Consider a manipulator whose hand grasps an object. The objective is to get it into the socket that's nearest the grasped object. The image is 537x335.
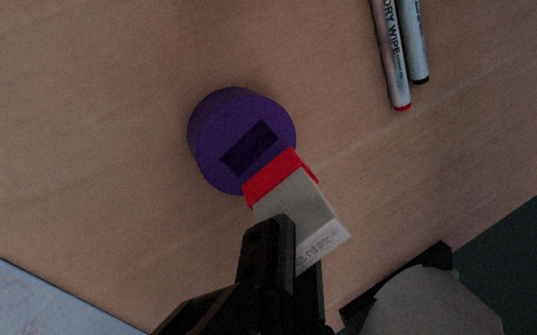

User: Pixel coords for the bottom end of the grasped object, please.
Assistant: (274, 175)

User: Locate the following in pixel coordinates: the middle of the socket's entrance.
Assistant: (249, 148)

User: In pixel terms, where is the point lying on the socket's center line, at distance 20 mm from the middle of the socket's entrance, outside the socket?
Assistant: (260, 158)

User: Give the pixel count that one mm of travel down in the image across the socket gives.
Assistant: 1.3

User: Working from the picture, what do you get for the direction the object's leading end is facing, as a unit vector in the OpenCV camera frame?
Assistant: [-0.22, -0.47, 0.85]

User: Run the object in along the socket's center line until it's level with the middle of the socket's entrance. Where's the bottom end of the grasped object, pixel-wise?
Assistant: (251, 153)

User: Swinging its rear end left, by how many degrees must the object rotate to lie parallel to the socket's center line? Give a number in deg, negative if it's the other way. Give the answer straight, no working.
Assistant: -10

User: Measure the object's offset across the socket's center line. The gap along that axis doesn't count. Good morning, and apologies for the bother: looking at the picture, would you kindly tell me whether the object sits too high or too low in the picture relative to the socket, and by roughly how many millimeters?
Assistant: Too low, by 3.4 mm

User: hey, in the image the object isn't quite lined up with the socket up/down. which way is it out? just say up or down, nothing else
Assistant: down

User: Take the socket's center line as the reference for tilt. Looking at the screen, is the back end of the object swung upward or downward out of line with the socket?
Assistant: downward

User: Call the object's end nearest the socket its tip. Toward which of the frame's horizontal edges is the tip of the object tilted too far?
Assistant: Toward the top edge

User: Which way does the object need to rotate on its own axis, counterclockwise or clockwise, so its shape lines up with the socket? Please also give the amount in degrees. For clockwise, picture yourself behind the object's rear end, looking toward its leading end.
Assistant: 1° clockwise

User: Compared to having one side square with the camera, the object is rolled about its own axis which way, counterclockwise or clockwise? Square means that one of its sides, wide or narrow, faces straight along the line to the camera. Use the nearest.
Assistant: Counterclockwise
